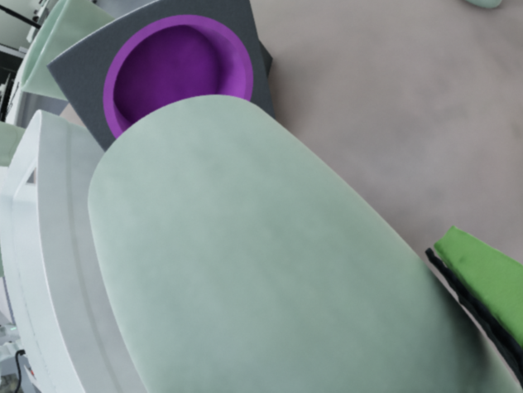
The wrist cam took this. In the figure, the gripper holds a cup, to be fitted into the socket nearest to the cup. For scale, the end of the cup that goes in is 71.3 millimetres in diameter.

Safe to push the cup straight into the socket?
No. Swing the cup's rear end 3 degrees to the left and 14 degrees toward the top of the picture, pivoting on its leading end. Move the cup 18.9 mm to the right and 7.3 mm toward the top of the picture. Then guide it straight in.
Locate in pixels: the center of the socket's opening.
(184, 94)
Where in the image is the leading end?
(187, 182)
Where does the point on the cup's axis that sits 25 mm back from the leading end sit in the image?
(225, 244)
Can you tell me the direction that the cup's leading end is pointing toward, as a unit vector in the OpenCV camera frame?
[-0.56, -0.73, 0.40]
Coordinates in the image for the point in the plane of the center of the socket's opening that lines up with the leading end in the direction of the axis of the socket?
(151, 118)
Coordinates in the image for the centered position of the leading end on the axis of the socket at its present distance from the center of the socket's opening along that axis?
(236, 145)
